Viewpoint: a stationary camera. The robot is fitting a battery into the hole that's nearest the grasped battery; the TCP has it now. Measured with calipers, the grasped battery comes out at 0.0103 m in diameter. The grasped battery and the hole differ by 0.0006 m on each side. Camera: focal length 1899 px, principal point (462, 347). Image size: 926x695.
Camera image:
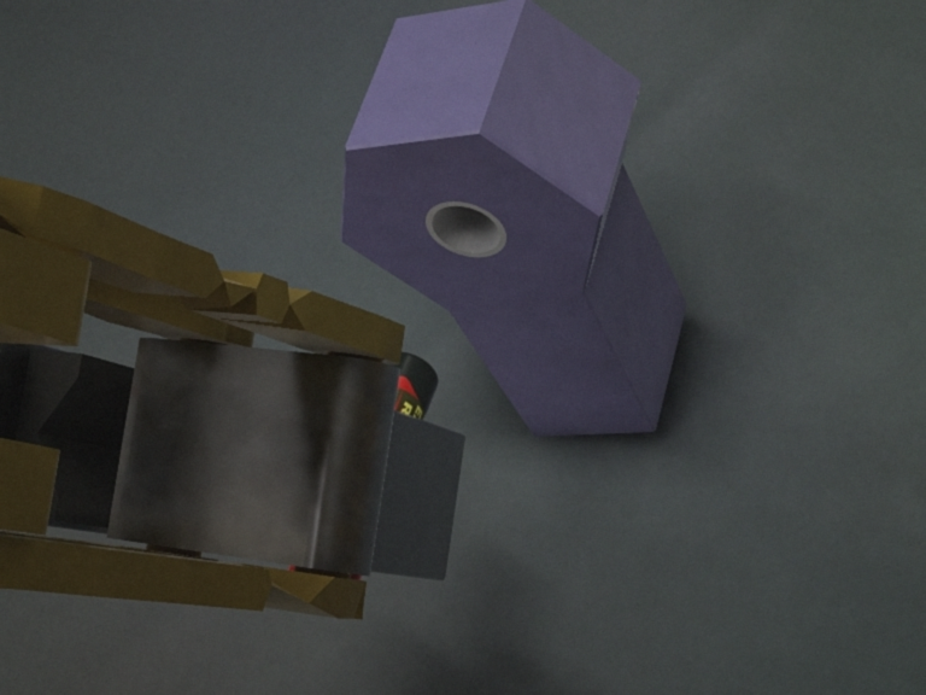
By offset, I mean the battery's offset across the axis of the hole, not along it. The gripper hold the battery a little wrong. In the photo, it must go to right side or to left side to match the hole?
Right side
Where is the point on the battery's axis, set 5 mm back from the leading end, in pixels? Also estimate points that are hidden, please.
(400, 390)
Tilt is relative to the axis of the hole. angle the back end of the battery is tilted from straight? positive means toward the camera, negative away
+4.5°
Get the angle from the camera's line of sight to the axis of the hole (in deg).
52.4
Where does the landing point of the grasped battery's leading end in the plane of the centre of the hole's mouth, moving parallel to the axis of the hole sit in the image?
(449, 254)
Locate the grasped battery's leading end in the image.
(410, 367)
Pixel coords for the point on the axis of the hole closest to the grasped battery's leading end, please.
(426, 343)
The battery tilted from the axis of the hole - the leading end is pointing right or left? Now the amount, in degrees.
2.7 deg right
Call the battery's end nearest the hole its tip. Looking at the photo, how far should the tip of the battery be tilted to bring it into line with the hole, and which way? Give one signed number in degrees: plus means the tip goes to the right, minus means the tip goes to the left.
-2.7°
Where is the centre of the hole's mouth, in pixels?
(465, 229)
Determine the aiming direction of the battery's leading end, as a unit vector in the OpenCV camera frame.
[0.29, -0.73, 0.63]
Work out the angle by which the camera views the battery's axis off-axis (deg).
52.4
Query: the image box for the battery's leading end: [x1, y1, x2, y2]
[379, 345, 441, 388]
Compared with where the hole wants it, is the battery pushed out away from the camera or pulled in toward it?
Pushed out
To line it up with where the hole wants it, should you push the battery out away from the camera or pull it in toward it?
Pull in
